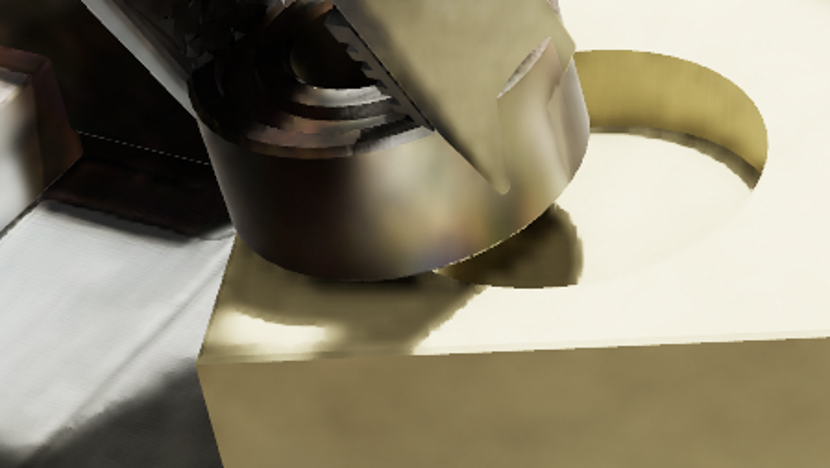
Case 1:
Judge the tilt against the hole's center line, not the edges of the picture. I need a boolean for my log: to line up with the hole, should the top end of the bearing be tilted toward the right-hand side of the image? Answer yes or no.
yes
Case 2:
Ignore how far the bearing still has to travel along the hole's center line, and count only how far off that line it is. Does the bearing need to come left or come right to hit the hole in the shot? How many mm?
Right, 21 mm
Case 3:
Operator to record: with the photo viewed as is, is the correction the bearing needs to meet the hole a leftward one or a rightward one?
Rightward
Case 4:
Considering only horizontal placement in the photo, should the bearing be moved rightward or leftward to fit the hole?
It should be moved rightward.
